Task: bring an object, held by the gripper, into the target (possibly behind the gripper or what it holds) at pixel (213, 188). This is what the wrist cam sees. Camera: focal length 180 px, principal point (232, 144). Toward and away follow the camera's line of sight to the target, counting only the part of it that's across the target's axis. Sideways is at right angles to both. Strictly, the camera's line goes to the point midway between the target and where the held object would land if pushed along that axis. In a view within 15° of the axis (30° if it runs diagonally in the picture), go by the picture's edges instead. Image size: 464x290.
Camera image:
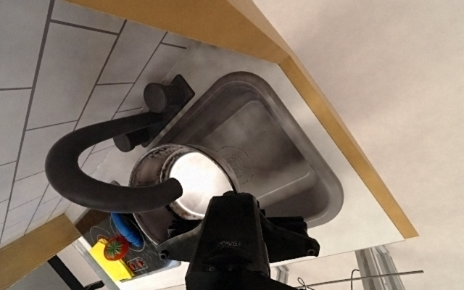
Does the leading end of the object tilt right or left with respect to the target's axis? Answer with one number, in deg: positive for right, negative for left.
-1
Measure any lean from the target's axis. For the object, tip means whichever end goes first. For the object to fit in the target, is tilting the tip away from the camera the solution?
No
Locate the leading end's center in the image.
(200, 184)
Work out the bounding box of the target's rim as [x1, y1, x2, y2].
[133, 68, 345, 256]
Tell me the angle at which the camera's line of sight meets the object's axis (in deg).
34 degrees
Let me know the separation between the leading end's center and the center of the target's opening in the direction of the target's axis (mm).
10.6 mm
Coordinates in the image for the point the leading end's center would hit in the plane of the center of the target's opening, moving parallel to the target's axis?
(204, 180)
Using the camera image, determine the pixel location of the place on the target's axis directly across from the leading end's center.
(209, 193)
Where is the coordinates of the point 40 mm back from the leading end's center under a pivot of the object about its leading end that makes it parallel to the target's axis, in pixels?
(178, 206)
